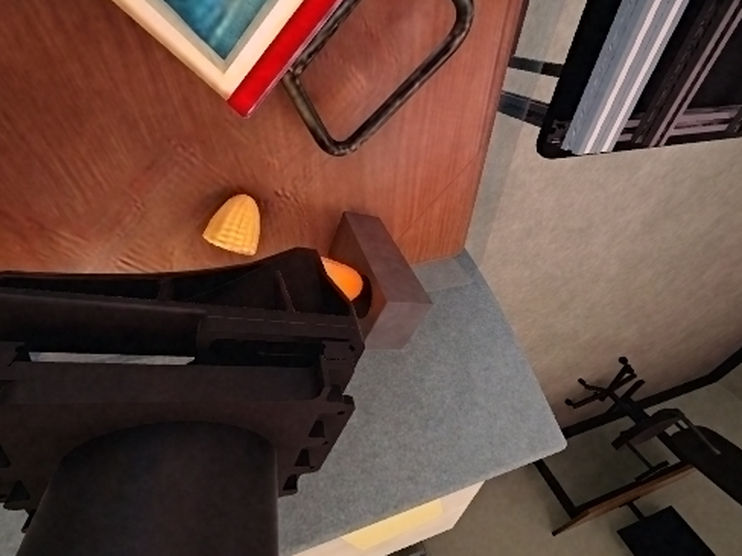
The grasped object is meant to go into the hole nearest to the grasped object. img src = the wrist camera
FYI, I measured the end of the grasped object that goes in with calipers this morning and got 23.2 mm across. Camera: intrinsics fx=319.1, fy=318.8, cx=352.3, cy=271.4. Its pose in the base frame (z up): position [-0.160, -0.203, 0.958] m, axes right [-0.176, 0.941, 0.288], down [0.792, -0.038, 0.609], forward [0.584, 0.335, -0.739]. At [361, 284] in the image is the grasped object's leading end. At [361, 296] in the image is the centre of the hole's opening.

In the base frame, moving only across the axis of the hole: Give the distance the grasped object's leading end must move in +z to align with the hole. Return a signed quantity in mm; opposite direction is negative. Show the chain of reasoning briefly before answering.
Move down in the image ≈ 7.6 mm, along [0.77, -0.13, 0.63]
Move away from the camera ≈ 3.9 mm, along [0.62, -0.10, -0.78]
z: 7.6 × 0.63 + 3.9 × -0.78 = 1.7 mm
Answer: +1.7
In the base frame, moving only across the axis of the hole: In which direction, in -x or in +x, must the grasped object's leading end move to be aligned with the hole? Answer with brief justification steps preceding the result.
Move down in the image ≈ 7.6 mm, along [0.77, -0.13, 0.63]
Move away from the camera ≈ 3.9 mm, along [0.62, -0.10, -0.78]
x: 7.6 × 0.77 + 3.9 × 0.62 = 8.3 mm
Answer: +x
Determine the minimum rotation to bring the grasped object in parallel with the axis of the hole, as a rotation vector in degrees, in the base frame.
[3, -1, -1]
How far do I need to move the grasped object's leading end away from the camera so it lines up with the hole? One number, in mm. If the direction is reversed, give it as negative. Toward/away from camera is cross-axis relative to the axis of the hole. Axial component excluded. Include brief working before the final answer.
Leading end at [361, 284], hole at [361, 296]
Gap along the axis ≈ 2.7 mm
Pushed straight in, it lands at [364, 284]
Its miss has a component of 2.8 px towards the camera
Scale that way ≈ 0.72 px/mm
Offset = 2.8 / 0.72 = 3.9 mm
Answer: +3.9
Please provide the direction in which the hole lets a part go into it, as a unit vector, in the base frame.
[0.16, 0.99, 0.00]
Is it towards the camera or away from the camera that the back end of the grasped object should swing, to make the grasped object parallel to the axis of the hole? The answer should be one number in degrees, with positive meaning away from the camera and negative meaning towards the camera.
+2
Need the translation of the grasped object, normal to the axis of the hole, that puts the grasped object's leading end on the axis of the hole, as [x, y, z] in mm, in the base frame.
[8.2, -1.3, 1.7]
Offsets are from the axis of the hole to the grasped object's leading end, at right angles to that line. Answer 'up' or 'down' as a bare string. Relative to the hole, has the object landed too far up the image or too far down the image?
up
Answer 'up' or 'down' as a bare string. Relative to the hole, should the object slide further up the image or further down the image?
down
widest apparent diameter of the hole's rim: 44 px
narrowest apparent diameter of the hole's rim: 20 px
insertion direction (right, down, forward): [0.90, 0.09, 0.42]
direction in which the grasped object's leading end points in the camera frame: [0.89, 0.04, 0.46]
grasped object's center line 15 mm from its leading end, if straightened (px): [339, 282]
